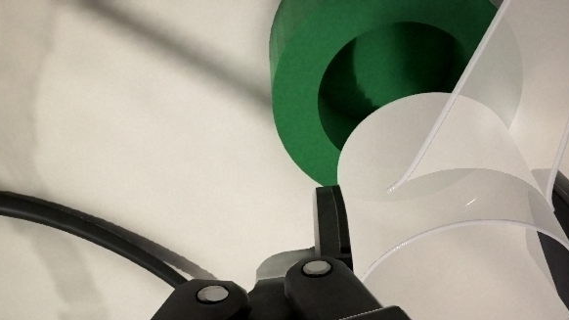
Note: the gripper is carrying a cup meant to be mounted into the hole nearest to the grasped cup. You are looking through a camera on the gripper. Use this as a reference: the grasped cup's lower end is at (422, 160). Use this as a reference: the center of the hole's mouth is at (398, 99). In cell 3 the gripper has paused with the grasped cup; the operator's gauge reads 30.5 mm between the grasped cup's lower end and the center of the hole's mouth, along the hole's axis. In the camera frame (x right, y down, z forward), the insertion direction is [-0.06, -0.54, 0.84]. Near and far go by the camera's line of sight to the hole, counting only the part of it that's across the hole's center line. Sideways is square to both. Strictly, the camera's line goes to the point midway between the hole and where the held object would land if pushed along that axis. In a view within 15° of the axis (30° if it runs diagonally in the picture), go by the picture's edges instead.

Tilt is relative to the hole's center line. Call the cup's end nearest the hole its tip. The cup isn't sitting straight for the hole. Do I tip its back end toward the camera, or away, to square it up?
Toward

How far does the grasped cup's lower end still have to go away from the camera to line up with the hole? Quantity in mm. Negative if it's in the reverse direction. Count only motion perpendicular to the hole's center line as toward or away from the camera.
-2

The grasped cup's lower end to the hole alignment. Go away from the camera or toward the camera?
toward

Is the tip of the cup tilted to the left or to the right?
The tip is tilted to the right.

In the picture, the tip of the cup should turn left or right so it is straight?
left

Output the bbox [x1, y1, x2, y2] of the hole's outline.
[317, 22, 478, 167]

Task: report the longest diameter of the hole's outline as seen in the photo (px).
164 px

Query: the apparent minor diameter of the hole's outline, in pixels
142 px

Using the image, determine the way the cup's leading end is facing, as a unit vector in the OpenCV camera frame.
[-0.05, -0.63, 0.77]

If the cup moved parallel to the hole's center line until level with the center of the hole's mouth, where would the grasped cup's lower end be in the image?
(400, 105)

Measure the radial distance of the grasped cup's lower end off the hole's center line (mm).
2 mm
